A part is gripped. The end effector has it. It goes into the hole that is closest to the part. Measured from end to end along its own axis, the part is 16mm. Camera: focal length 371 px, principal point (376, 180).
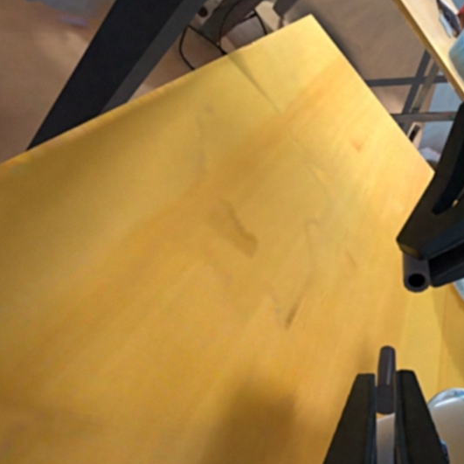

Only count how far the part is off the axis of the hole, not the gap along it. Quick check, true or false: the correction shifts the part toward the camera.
True
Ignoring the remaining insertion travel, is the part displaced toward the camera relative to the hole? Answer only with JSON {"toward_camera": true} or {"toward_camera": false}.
{"toward_camera": false}
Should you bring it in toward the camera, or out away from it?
In toward the camera
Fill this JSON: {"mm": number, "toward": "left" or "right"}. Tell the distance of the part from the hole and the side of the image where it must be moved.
{"mm": 8.5, "toward": "right"}
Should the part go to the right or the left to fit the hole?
It should go to the right.
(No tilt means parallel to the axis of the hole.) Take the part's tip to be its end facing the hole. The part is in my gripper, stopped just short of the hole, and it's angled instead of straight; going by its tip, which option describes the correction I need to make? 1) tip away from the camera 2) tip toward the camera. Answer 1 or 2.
1
